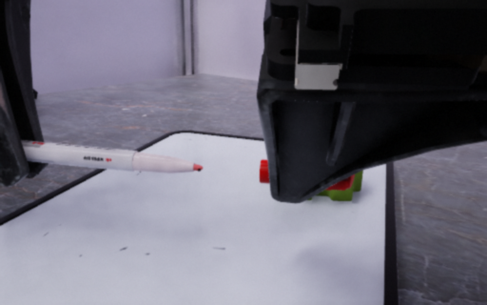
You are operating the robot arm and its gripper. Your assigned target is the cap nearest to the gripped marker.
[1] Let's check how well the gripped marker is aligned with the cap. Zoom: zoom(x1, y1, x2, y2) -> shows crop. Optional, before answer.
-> zoom(130, 60, 310, 240)
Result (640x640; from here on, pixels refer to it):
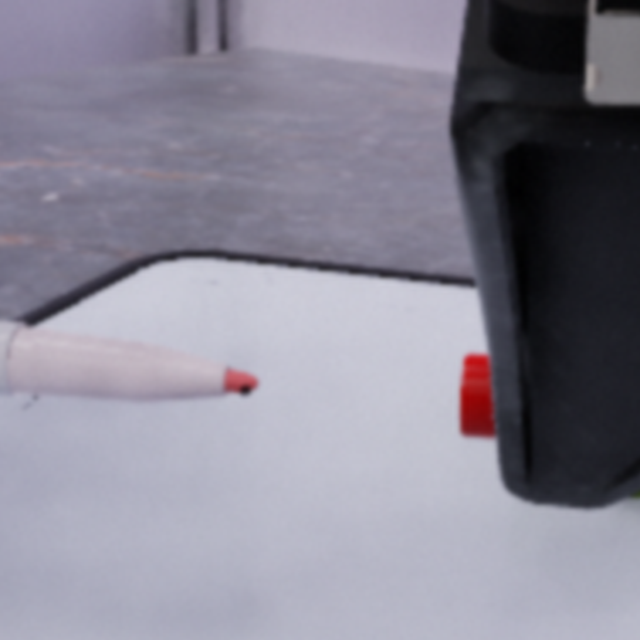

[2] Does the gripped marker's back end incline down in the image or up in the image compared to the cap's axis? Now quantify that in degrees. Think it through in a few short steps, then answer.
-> Leading end at [258, 384]
30 mm back along its center line: [39, 363]
If it were straight, that would be at [41, 373]
The difference has a component of 10.3 px up in the image
At about 7.44 px/mm, that's 10.3 / 7.44 = 1.4 mm
Its back end leans asin(1.4 / 30) = 3° that way, so its leading end points down in the image
So: Up, 3°
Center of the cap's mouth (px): [464, 395]
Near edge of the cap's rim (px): [461, 395]
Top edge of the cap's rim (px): [466, 360]
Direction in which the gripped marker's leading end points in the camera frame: [0.99, 0.09, -0.11]
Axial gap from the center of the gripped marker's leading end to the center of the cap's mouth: 27.8 mm
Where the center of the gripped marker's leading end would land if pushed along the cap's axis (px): [468, 395]
